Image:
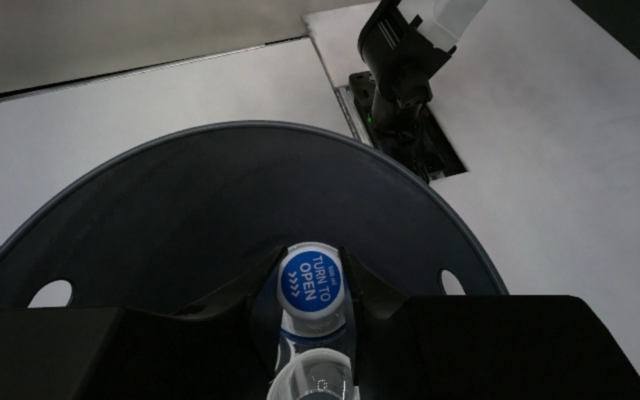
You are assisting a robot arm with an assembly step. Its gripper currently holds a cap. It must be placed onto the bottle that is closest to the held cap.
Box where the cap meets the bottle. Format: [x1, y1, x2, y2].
[260, 230, 400, 370]
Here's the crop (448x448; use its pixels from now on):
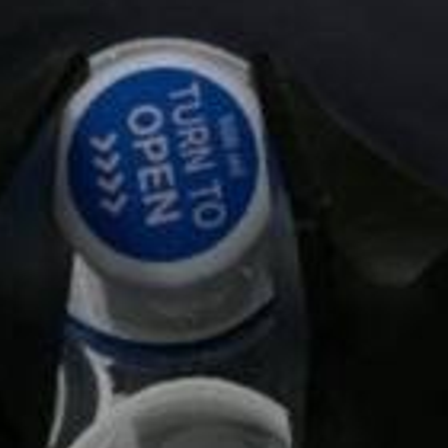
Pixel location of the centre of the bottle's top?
[148, 124]
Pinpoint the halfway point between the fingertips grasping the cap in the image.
[166, 43]
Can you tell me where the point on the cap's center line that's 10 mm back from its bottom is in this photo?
[165, 170]
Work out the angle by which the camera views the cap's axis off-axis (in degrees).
11.0 degrees
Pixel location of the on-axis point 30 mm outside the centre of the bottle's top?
[133, 66]
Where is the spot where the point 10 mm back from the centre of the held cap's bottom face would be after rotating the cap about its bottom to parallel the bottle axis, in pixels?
[167, 171]
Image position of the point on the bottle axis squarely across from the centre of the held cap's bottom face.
[147, 120]
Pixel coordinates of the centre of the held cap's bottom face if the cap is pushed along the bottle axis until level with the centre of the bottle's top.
[170, 187]
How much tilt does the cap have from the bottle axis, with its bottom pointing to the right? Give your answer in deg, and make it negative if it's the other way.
1.1
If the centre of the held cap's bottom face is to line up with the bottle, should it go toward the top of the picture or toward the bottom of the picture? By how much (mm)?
Up, 9.2 mm
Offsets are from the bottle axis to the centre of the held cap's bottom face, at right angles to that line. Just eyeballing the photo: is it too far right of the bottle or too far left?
It's too far right.
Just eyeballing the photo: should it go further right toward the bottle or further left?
It should go further left.
